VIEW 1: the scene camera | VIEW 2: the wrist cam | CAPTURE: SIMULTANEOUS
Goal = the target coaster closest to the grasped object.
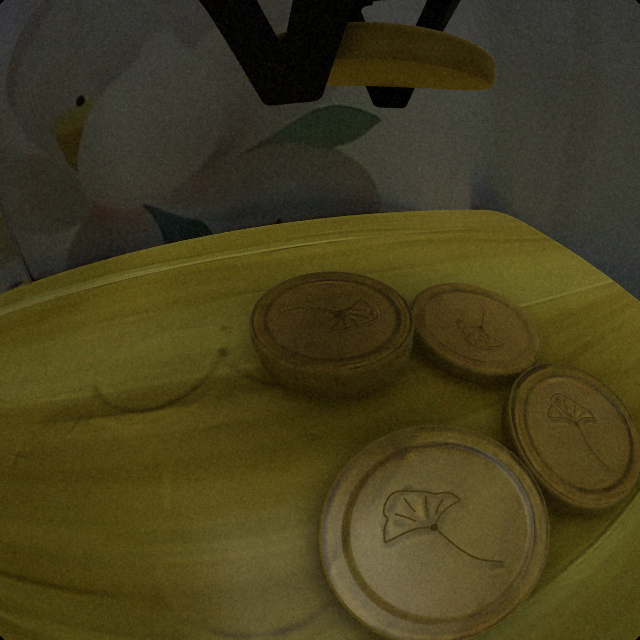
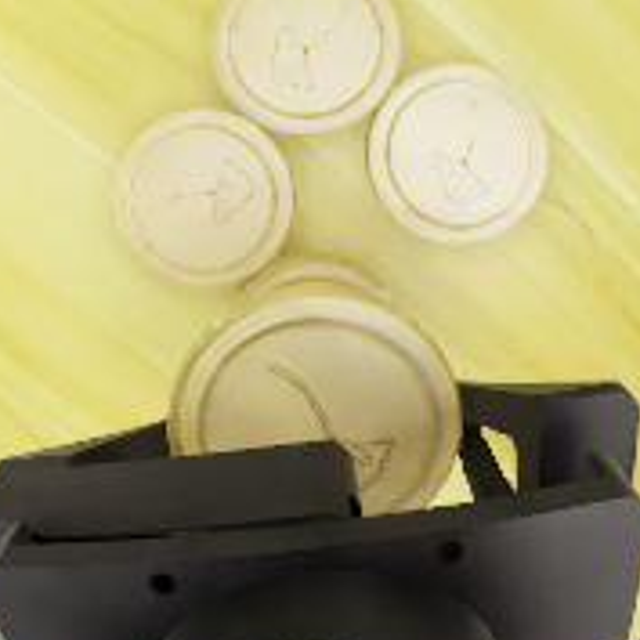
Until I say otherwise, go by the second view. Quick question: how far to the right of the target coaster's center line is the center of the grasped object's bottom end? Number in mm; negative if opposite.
-1
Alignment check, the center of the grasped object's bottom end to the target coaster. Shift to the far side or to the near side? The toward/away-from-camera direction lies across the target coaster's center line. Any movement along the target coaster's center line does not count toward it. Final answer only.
Far side
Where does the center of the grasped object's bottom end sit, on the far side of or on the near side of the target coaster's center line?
Near side
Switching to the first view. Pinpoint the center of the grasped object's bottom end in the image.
(369, 77)
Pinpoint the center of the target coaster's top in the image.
(331, 310)
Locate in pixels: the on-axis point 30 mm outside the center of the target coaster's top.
(331, 253)
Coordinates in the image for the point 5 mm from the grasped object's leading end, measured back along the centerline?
(369, 63)
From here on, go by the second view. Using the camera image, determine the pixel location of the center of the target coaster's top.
(315, 351)
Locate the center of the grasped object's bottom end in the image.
(314, 421)
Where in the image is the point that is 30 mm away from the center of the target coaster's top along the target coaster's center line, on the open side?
(316, 377)
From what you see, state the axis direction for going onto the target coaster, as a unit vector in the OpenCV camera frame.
[0.01, -0.33, 0.94]
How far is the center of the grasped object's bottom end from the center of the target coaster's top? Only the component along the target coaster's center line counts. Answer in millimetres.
101 mm
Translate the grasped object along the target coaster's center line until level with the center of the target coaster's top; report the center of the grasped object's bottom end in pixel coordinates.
(314, 316)
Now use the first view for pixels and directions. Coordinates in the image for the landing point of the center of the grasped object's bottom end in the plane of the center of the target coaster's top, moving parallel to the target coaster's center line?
(360, 321)
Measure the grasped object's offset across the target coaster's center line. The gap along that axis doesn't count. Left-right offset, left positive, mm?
-14 mm
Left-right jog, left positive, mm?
14 mm
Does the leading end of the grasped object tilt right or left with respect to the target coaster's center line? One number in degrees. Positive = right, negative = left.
1
